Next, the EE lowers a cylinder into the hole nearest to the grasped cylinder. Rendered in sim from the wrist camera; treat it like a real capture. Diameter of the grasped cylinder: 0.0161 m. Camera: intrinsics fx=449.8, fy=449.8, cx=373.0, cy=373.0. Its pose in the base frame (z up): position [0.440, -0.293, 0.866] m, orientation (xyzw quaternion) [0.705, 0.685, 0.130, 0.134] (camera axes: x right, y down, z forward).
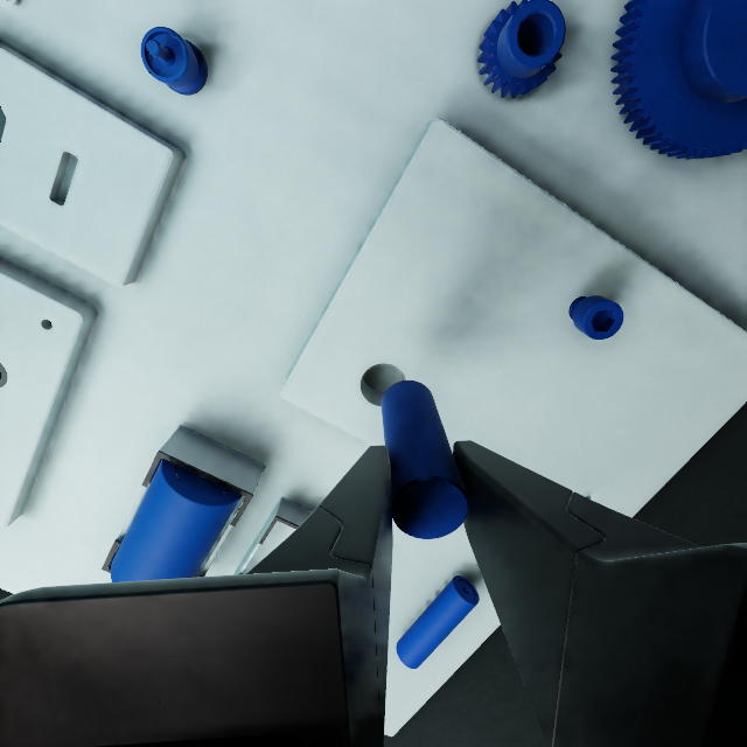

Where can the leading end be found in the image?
(407, 403)

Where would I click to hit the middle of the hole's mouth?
(383, 385)

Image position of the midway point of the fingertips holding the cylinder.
(413, 464)

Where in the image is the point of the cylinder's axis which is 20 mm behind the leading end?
(414, 437)

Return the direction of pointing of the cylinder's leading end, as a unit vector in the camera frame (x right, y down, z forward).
[-0.03, -0.38, 0.92]

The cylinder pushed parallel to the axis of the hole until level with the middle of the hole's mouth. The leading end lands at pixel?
(402, 373)

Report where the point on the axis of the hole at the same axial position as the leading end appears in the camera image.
(385, 417)

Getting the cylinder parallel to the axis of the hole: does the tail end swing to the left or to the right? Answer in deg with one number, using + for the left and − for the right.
1

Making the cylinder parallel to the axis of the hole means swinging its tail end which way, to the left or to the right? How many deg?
Left, 1 deg

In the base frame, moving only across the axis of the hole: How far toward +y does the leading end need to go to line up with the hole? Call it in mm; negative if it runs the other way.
-6.8

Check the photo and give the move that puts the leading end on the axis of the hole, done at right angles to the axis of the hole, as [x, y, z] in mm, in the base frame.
[4.6, -6.8, 0.0]

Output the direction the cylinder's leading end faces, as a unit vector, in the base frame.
[-0.02, -0.03, -1.00]

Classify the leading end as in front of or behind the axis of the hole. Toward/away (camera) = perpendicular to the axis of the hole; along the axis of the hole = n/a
In front

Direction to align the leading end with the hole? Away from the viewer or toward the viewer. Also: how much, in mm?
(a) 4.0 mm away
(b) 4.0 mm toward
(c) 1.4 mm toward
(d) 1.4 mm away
a

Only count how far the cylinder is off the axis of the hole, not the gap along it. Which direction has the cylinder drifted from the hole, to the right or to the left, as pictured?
It has drifted to the right.

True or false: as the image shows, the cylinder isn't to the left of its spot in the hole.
True

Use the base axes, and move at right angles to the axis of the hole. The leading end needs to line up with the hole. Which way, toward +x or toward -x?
+x
